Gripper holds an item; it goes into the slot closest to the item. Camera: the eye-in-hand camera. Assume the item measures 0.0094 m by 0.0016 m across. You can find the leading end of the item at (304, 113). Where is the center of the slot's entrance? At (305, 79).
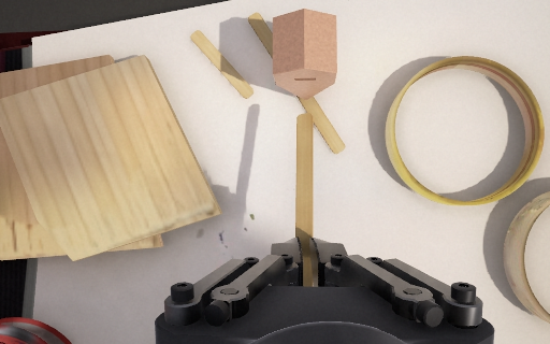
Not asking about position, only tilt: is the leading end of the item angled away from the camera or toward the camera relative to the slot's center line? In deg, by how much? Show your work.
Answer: If it were straight, the item would be seen about 78° from end-on
It's seen about 68° from end-on
Its tail end leans 78 - 68 = 10° toward the camera, so its leading end points away from the camera
So: 10 degrees away
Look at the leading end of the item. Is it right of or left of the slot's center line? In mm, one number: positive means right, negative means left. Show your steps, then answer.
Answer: Leading end at (304, 113), slot at (305, 79)
Gap along the axis ≈ 20.0 mm
Pushed straight in, it lands at (304, 79)
Its miss has a component of 0.3 px left
Scale that way ≈ 1.76 px/mm
Offset = 0.3 / 1.76 = 0.2 mm
So: -0.2
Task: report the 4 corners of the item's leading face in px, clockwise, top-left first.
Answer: (297, 114), (311, 112), (312, 113), (298, 115)
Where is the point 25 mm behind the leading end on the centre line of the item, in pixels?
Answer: (304, 156)
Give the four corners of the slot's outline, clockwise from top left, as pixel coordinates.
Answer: (294, 78), (315, 77), (315, 80), (294, 80)
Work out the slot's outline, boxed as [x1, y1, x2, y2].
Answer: [294, 77, 315, 80]
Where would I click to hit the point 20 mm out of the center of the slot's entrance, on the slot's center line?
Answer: (305, 113)
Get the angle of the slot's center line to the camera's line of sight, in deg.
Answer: 74
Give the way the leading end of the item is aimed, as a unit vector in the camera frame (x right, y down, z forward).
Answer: [0.02, -0.97, 0.26]
